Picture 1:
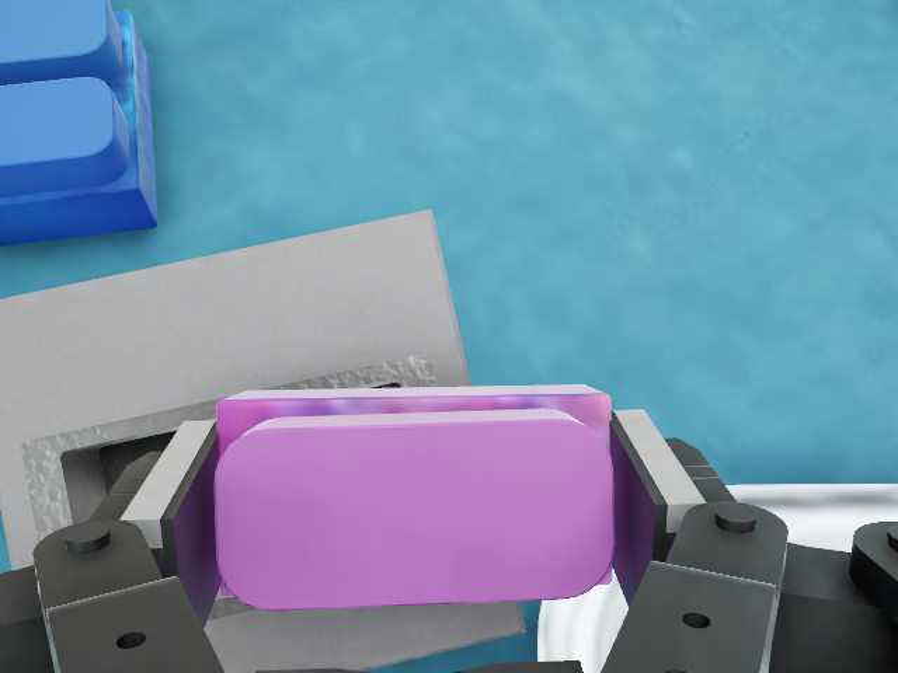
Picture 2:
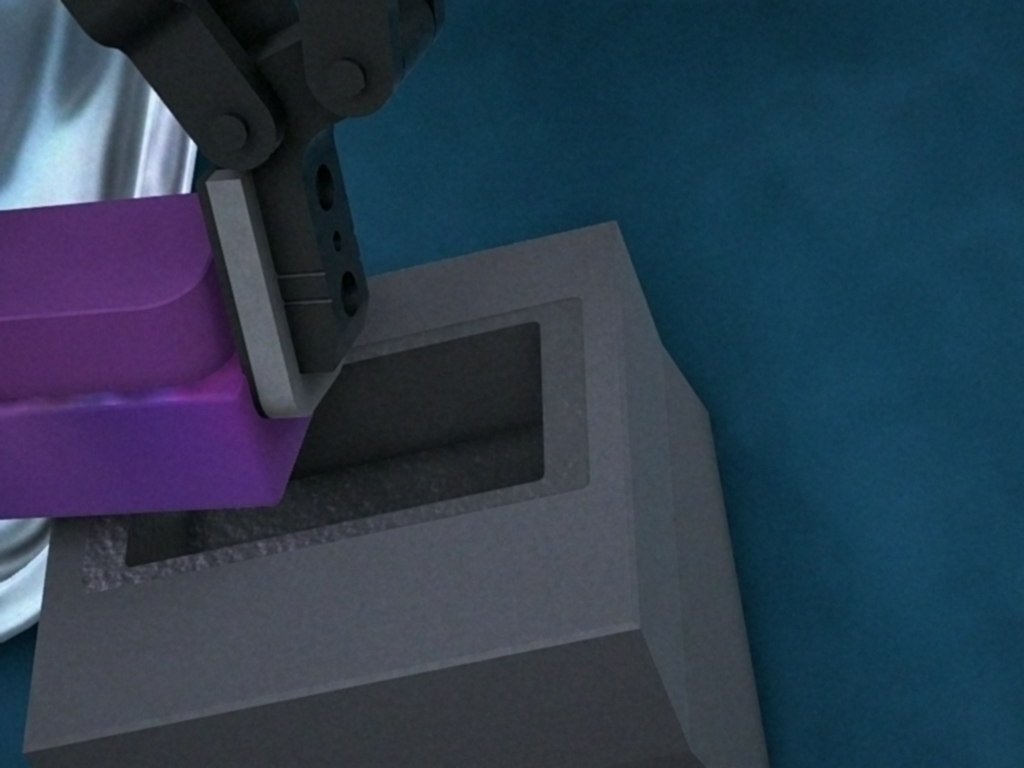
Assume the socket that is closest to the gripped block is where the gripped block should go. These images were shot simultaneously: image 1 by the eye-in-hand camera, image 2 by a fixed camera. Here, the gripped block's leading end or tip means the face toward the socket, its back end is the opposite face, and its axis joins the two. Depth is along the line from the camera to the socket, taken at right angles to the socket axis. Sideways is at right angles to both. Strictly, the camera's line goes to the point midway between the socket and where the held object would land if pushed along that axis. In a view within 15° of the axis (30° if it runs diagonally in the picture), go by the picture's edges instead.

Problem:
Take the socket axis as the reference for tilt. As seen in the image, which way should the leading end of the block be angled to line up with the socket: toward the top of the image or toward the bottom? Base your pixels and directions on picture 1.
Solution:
bottom
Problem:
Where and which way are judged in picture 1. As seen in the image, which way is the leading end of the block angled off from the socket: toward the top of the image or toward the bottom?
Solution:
top
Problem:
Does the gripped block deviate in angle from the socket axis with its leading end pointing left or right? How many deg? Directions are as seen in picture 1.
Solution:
0°
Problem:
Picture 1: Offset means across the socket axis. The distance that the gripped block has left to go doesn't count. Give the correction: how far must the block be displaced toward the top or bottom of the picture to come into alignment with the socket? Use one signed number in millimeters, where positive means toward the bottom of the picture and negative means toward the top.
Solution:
+5.5 mm
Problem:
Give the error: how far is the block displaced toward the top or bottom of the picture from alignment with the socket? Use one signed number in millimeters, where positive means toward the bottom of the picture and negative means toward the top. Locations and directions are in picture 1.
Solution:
-5.5 mm
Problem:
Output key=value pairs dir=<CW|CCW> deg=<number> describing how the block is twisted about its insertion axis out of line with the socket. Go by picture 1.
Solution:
dir=CW deg=11
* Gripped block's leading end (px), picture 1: [418, 473]
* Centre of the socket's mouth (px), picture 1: [249, 501]
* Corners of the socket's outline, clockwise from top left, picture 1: [59, 452], [399, 377], [436, 548], [93, 628]
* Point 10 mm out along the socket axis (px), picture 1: [239, 506]
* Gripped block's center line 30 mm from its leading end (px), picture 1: [420, 506]
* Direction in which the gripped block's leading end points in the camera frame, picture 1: [-0.05, -0.02, 1.00]
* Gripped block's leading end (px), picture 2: [117, 446]
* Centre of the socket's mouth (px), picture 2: [334, 442]
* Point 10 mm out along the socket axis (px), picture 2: [312, 397]
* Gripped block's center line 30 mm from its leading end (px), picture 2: [44, 292]
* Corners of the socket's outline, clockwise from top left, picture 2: [140, 409], [540, 319], [544, 479], [124, 569]
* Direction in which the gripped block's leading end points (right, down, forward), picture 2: [0.26, 0.74, 0.62]
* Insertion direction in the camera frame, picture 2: [0.29, 0.67, 0.68]
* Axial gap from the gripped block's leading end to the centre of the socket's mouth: 7.6 mm
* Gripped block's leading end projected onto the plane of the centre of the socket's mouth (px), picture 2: [136, 479]
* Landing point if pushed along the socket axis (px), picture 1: [417, 470]
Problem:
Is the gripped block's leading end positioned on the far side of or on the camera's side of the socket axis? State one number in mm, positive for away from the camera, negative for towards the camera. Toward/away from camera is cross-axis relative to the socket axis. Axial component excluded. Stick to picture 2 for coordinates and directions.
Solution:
13.4
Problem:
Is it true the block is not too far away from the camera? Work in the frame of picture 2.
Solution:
No
